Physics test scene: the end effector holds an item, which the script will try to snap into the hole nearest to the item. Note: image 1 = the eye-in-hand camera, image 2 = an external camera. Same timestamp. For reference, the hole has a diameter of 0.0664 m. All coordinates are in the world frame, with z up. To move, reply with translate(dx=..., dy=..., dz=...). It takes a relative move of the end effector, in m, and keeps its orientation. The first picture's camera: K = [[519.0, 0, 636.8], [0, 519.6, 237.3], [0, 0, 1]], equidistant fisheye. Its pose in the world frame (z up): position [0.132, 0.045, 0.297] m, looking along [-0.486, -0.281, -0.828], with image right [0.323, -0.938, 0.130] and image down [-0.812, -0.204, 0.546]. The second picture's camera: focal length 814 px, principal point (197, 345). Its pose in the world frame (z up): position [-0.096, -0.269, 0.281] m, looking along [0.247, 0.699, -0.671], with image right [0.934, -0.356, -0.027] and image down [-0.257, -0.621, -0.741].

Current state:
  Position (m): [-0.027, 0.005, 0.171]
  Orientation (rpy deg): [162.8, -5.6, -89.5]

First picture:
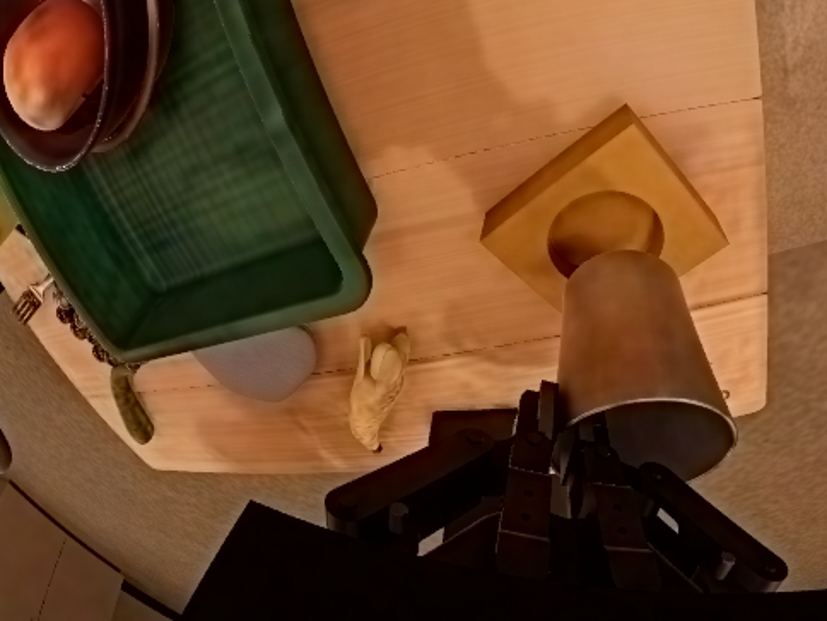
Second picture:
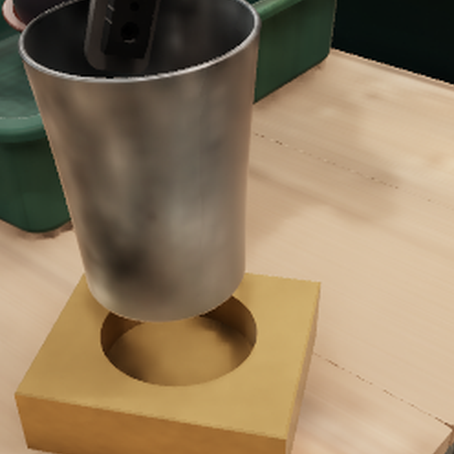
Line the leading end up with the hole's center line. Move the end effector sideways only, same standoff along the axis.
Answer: translate(dx=0.006, dy=0.007, dz=0.000)
